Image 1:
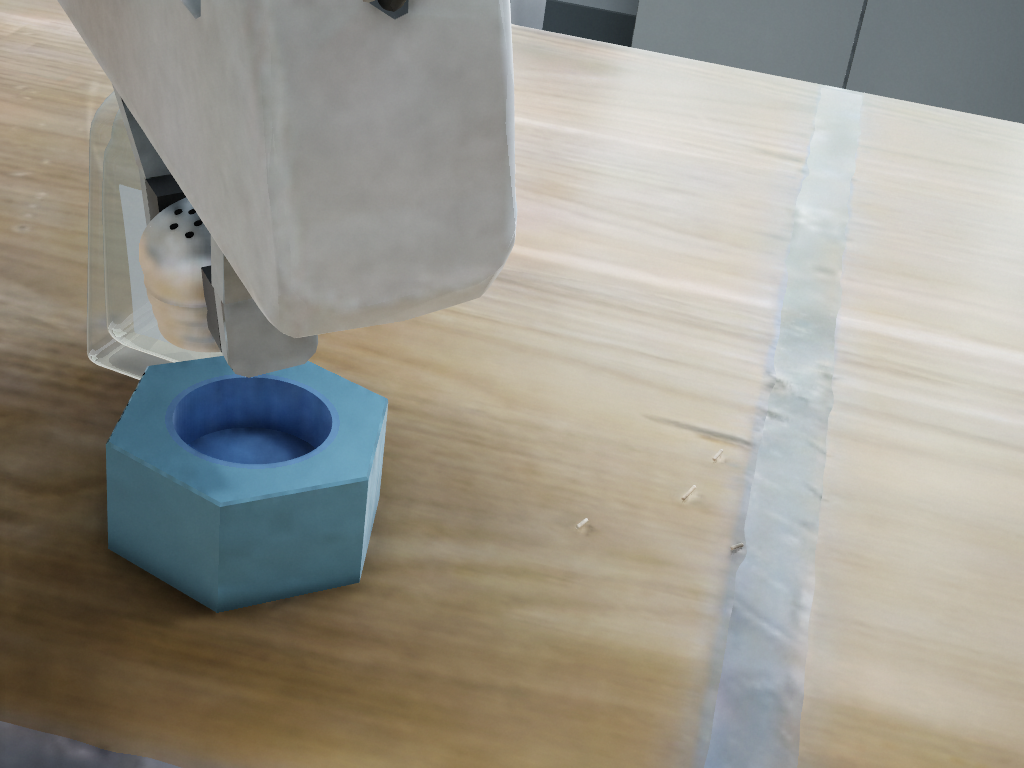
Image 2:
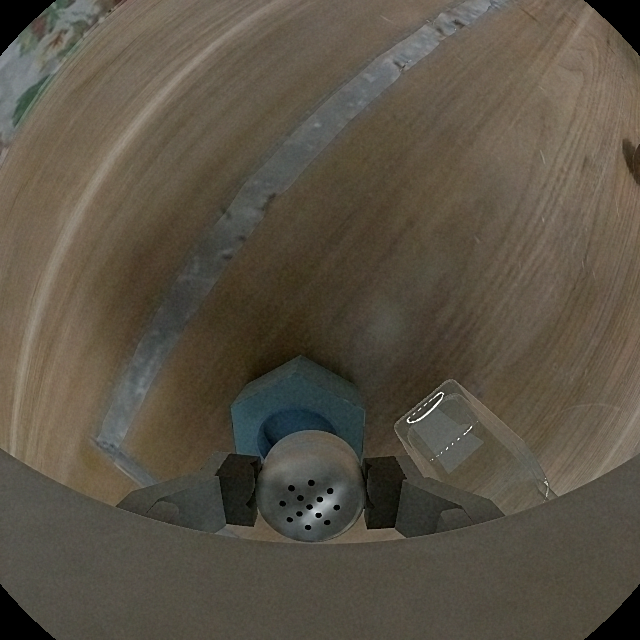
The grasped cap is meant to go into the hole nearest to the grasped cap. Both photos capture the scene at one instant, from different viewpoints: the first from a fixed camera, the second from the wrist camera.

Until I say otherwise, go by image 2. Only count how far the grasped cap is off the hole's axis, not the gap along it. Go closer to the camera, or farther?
Farther.
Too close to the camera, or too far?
Too close.
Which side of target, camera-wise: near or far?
Near.
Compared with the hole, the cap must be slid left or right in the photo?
Left
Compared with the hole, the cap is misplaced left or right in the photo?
Right
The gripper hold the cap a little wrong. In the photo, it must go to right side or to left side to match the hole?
Left side
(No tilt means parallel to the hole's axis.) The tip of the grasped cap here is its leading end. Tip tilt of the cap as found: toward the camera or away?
As found, the tip is tilted 16° away from the camera.
